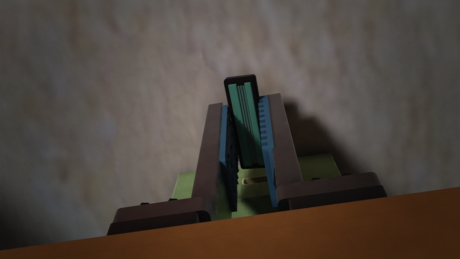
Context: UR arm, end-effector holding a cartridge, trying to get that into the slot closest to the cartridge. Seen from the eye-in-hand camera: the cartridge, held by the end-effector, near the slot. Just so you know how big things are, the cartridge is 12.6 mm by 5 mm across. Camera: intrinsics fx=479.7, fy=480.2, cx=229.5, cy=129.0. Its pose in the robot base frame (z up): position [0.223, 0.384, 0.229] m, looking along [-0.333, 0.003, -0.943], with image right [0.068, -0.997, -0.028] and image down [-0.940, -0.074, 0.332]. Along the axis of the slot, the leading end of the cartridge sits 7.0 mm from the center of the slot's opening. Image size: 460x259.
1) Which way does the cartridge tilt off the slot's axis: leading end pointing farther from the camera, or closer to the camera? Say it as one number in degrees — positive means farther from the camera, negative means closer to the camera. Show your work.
If it were straight, the cartridge would be seen about 66° from end-on
It's seen about 62° from end-on
Its rear end leans 66 - 62 = 4° closer to the camera, so its leading end points farther from the camera
So: 4
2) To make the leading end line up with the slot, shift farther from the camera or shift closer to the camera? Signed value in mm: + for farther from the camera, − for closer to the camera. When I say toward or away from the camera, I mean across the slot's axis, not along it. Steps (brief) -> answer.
Leading end at x=256, y=166, slot at x=259, y=179
Gap along the axis ≈ 7.0 mm
Pushed straight in, it lands at x=258, y=181
Its miss has a component of 1.8 px closer to the camera
Scale that way ≈ 1.02 px/mm
Offset = 1.8 / 1.02 = 1.8 mm
So: 1.8
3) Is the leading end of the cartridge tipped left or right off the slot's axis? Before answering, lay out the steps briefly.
Leading end at x=256, y=166
30 mm back along its center line: x=243, y=100
If it were straight, that would be at x=245, y=98
The difference has a component of 2.2 px left
At about 2.52 px/mm, that's 2.2 / 2.52 = 0.9 mm
Its rear end leans asin(0.9 / 30) = 2° that way, so its leading end points right
So: right
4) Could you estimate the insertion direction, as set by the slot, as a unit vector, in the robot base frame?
[-0.97, -0.22, 0.00]
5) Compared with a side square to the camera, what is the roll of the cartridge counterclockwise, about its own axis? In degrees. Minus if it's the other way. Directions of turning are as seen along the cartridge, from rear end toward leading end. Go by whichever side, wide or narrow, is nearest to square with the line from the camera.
-14
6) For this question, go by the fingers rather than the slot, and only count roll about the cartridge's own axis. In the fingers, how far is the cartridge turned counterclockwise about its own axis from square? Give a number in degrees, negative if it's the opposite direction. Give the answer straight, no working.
-10
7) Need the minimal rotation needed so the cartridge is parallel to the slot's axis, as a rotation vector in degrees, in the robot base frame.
[-1, 4, -2]
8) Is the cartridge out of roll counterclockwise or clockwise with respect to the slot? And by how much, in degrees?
clockwise, 11°
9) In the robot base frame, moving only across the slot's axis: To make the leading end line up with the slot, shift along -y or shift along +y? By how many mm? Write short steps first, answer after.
Move right ≈ 0.5 mm, along [0.22, -0.97, -0.04]
Move farther from the camera ≈ 1.8 mm, along [-0.01, 0.04, -1.00]
y: 0.5 × -0.97 + 1.8 × 0.04 = -0.4 mm
So: -y, 0.4 mm
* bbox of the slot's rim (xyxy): [243, 175, 275, 184]
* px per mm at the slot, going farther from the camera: 1.0
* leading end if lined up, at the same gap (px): x=257, y=164
